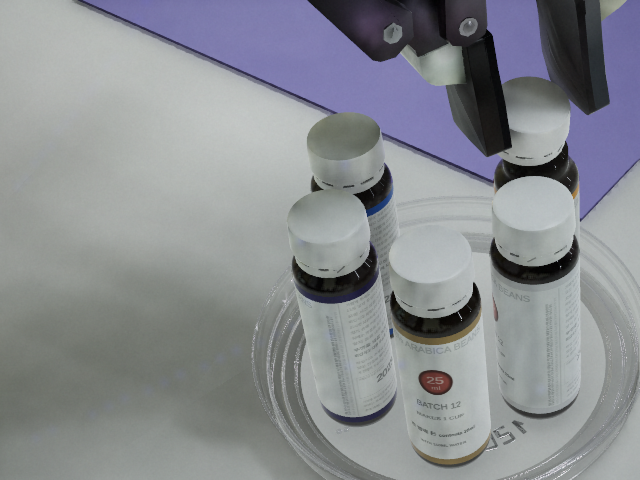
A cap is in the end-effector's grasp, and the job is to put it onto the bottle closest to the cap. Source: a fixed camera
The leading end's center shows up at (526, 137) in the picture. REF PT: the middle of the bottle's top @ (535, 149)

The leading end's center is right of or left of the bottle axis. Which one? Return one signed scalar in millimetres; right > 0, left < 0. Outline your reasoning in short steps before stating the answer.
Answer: Leading end at (526, 137), bottle at (535, 149)
Gap along the axis ≈ 7.5 mm
Pushed straight on, it lands at (527, 158)
Its miss has a component of 7.8 px left
Scale that way ≈ 3.63 px/mm
Offset = 7.8 / 3.63 = 2.1 mm
Answer: -2.1
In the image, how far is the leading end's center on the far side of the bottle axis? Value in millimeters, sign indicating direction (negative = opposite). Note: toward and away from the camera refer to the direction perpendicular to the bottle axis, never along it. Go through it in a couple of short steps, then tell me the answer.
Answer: Leading end at (526, 137), bottle at (535, 149)
Gap along the axis ≈ 7.5 mm
Pushed straight on, it lands at (527, 158)
Its miss has a component of 8.2 px closer to the camera
Scale that way ≈ 2.38 px/mm
Offset = 8.2 / 2.38 = 3.4 mm
Answer: -3.4
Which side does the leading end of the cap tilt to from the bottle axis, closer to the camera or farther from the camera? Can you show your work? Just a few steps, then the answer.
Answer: If it were straight, the cap would be seen about 49° from end-on
It's seen about 42° from end-on
Its rear end leans 49 - 42 = 7° closer to the camera, so its leading end points farther from the camera
Answer: Farther
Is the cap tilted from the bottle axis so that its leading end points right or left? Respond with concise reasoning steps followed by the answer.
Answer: Leading end at (526, 137)
10 mm back along its center line: (529, 113)
If it were straight, that would be at (525, 109)
The difference has a component of 3.8 px right
At about 3.76 px/mm, that's 3.8 / 3.76 = 1.0 mm
Its rear end leans asin(1.0 / 10) = 6° that way, so its leading end points left
Answer: Left
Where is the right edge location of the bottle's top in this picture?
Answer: (568, 148)
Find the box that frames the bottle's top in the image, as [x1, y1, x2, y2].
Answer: [502, 128, 568, 171]
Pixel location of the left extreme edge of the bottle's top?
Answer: (502, 151)
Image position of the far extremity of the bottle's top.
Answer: (534, 128)
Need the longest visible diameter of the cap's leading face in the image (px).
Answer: 76 px
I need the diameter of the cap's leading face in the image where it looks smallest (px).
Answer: 56 px
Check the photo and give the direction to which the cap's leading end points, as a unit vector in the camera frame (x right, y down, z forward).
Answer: [0.04, 0.61, 0.79]
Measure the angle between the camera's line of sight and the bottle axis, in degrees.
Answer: 49°
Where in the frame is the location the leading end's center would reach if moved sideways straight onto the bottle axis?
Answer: (534, 129)
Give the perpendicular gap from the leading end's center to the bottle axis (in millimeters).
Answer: 4.1 mm
